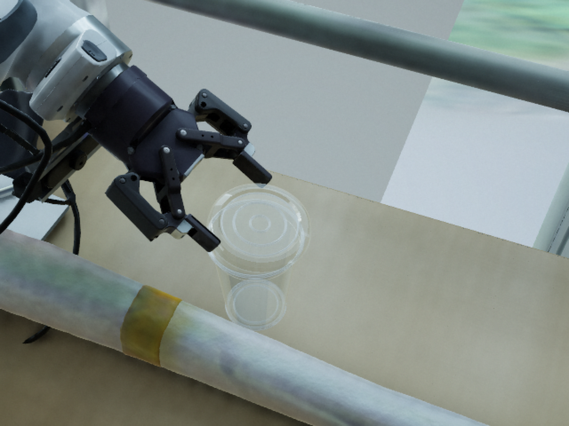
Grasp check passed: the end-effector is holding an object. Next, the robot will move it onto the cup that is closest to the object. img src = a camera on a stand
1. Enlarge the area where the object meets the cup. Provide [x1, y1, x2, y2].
[170, 140, 350, 320]
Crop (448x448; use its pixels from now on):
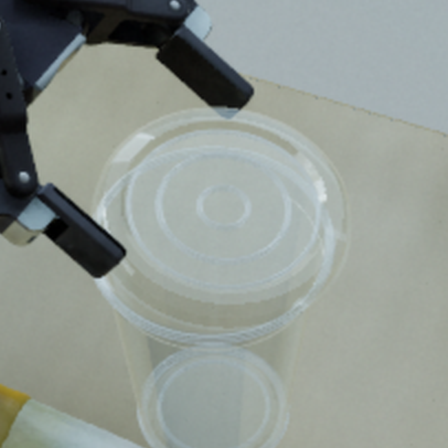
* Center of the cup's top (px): (211, 238)
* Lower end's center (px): (222, 219)
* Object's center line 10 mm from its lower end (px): (224, 204)
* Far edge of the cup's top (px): (210, 144)
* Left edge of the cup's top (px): (86, 240)
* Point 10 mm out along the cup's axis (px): (210, 222)
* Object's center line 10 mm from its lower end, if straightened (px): (221, 203)
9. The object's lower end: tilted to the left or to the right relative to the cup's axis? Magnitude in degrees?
Left, 5°
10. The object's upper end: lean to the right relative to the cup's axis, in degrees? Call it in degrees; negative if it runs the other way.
5
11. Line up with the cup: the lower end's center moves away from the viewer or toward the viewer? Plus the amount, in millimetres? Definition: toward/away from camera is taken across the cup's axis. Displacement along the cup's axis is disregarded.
Away, 2 mm
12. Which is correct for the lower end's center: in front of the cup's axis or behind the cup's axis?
In front
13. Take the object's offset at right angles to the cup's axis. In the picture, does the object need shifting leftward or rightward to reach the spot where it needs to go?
It needs shifting leftward.
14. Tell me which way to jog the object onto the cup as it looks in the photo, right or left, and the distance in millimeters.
Left, 4 millimeters
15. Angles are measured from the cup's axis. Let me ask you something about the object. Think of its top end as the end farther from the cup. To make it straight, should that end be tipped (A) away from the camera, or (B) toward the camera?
A
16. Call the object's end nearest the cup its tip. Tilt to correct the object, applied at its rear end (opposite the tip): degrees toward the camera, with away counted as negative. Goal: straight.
-3°
